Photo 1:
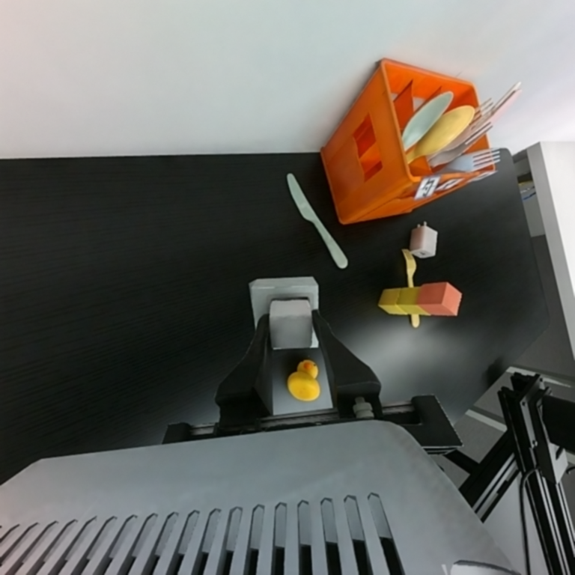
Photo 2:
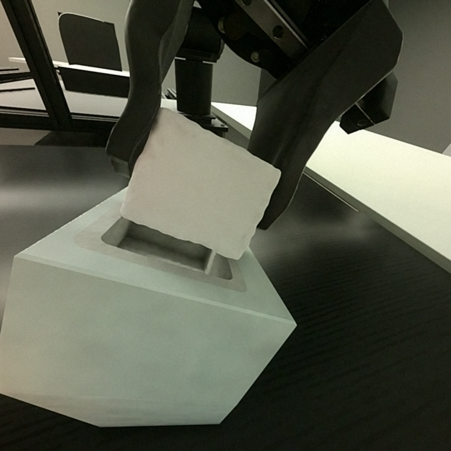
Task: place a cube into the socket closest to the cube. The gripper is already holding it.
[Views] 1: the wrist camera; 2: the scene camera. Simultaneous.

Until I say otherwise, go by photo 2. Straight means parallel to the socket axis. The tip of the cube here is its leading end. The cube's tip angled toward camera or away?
toward
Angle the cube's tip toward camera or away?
away
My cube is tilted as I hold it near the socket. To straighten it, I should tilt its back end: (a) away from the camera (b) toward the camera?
b
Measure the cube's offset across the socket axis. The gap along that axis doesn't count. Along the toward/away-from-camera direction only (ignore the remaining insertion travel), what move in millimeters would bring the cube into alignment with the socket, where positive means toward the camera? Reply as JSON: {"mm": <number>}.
{"mm": -1.7}
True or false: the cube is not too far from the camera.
True
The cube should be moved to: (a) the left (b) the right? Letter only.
a
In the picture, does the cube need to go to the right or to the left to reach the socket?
It needs to go to the left.
